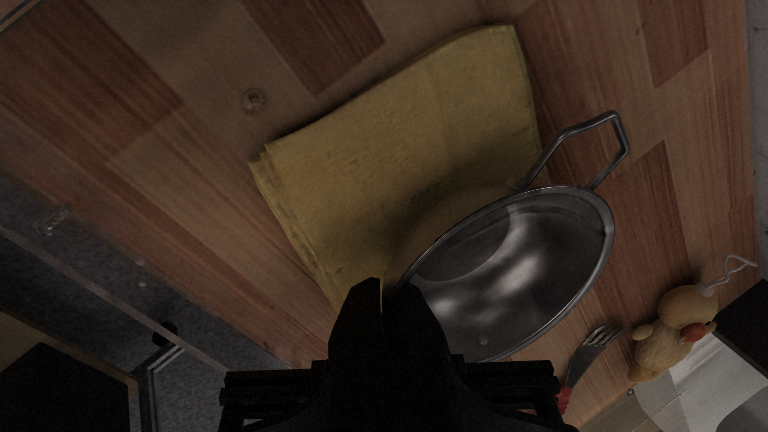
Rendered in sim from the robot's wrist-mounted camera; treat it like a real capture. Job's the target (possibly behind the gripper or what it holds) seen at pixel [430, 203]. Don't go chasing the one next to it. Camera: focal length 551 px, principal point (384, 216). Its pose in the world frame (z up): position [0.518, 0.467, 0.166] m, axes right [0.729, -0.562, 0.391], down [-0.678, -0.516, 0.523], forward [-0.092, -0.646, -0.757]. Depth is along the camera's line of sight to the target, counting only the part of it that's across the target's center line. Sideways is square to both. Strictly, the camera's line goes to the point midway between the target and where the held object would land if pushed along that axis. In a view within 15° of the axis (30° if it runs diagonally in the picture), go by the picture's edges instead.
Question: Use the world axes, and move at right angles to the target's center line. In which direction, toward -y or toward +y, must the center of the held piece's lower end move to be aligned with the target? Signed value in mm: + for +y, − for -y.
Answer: 21.6
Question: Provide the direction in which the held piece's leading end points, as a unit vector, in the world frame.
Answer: [0.08, 0.11, -0.99]
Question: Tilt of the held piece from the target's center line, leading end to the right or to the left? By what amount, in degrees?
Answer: right, 5°
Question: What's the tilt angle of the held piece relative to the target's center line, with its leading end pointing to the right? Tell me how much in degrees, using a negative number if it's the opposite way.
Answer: 5
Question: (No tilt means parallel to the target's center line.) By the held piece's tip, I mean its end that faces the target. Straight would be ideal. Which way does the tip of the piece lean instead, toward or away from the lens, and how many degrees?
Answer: Toward the lens, 7°
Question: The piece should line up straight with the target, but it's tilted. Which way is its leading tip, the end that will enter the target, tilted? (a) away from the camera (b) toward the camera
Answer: b
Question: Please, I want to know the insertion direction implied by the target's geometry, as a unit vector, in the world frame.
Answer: [0.00, 0.00, -1.00]
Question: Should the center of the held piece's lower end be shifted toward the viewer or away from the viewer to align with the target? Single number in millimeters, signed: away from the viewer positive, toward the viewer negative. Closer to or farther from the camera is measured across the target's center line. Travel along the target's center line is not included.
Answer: -21.7
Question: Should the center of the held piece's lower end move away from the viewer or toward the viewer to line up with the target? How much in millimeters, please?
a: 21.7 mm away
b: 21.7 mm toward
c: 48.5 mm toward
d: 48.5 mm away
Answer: b
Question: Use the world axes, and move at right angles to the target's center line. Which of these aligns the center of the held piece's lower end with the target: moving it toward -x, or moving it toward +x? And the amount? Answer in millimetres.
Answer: +x, 1.4 mm
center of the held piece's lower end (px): (460, 240)
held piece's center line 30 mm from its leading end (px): (500, 294)
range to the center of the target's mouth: 21.4 cm
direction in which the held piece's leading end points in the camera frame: [-0.39, -0.63, 0.67]
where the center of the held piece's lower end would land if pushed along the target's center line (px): (454, 233)
